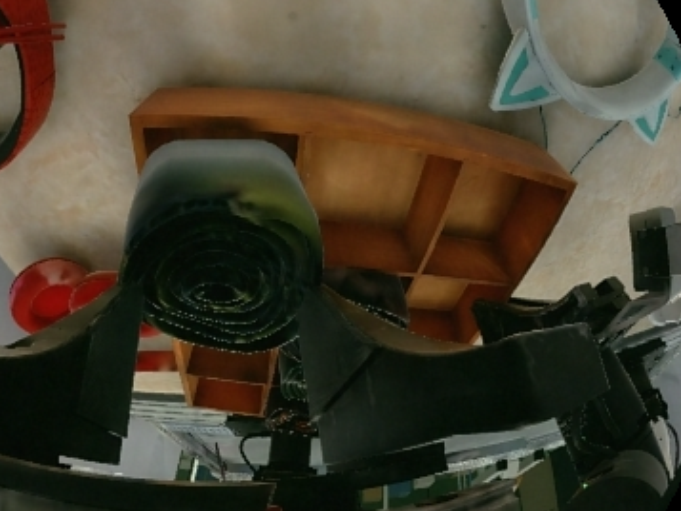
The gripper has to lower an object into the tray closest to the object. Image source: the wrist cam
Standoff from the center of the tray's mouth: 9.0 mm
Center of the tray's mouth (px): (223, 198)
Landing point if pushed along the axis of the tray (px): (221, 198)
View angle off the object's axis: 34°
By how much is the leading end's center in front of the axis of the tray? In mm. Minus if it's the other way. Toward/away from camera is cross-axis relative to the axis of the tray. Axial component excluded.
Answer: -0.5
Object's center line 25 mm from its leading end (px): (218, 237)
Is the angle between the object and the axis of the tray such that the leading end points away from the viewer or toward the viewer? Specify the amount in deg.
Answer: 4° away
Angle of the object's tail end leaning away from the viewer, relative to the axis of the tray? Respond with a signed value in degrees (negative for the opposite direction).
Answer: -4
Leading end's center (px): (218, 208)
